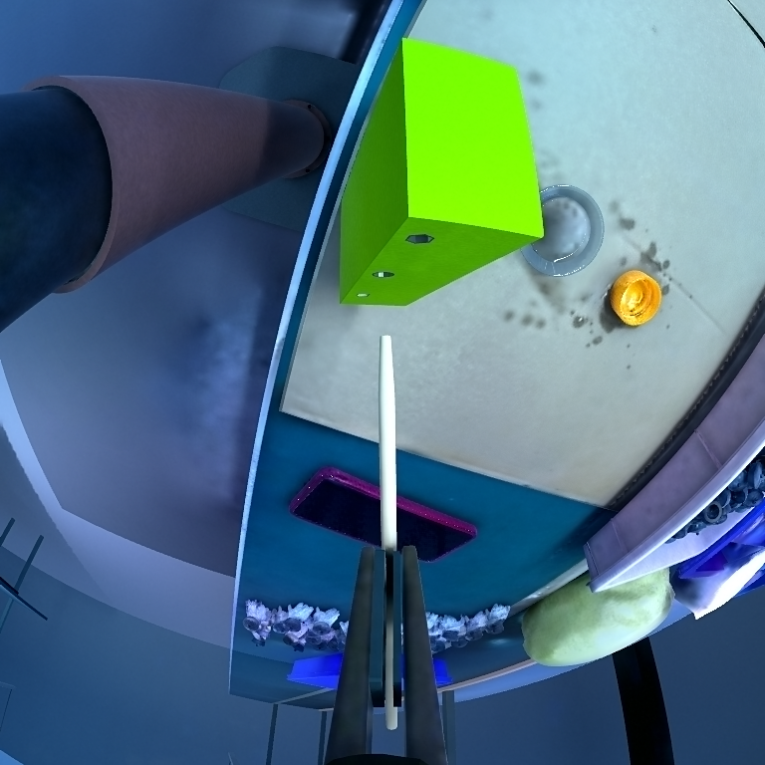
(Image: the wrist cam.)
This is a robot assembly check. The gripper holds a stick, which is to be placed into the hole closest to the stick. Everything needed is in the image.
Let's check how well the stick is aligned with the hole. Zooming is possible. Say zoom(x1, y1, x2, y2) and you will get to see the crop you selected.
zoom(300, 240, 480, 420)
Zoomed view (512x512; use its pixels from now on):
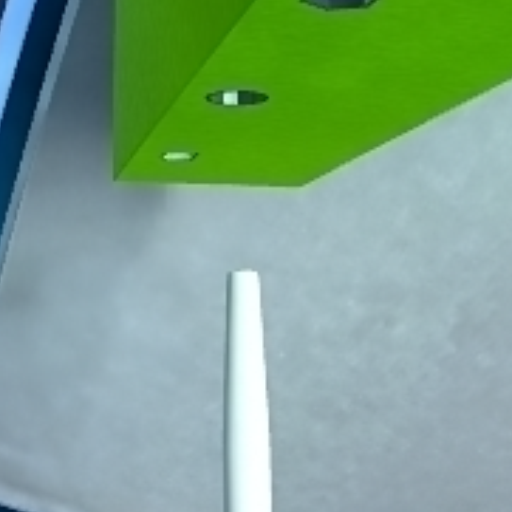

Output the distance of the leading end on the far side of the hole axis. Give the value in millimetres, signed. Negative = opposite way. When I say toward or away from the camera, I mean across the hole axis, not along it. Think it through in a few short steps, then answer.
Leading end at (242, 269), hole at (237, 98)
Gap along the axis ≈ 17.6 mm
Pushed straight in, it lands at (241, 105)
Its miss has a component of 7.4 px farther from the camera
Scale that way ≈ 2.24 px/mm
Offset = 7.4 / 2.24 = 3.3 mm
=> 3.3
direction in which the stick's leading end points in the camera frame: [-0.02, -1.00, 0.02]
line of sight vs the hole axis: 76°
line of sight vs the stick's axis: 82°
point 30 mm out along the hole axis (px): (238, 389)
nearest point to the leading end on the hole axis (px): (237, 266)
